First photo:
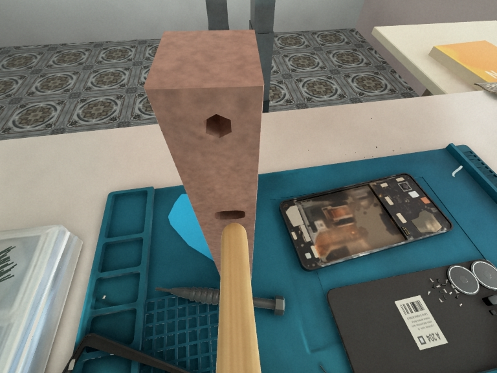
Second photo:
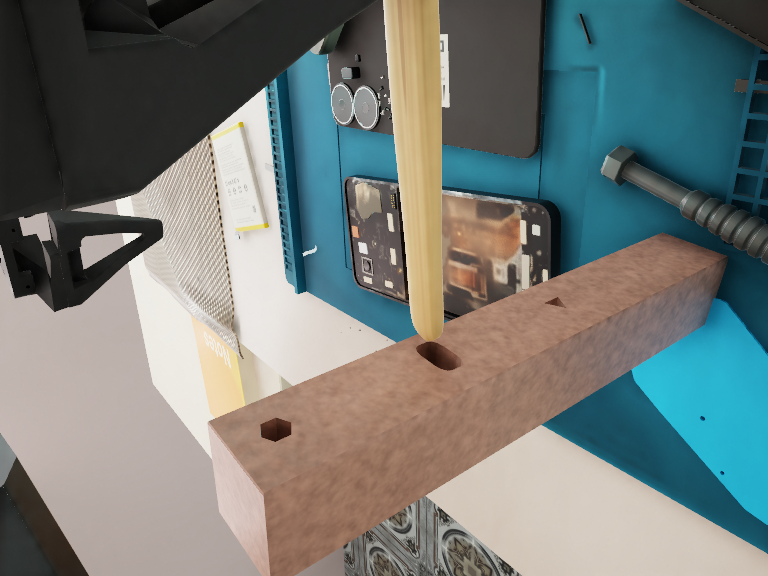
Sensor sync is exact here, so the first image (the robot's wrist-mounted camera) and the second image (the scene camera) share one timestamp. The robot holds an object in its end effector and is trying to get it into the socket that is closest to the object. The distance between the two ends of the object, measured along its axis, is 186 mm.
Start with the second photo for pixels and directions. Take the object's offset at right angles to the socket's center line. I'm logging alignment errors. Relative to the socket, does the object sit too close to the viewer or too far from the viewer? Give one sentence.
It sits too close to the viewer.
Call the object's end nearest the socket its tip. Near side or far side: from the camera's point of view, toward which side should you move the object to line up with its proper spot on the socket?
Far side
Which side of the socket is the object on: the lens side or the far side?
the lens side
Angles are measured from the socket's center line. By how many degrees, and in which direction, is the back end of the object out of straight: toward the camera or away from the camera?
5.2°, toward the camera
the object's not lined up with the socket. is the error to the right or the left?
to the left
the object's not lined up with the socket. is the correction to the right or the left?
to the right
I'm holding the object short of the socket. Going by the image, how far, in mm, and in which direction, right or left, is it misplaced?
3 mm, left
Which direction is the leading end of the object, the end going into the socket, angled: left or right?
right
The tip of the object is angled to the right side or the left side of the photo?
It is angled to the right side.
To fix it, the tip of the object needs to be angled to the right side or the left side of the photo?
It needs to be angled to the left side.
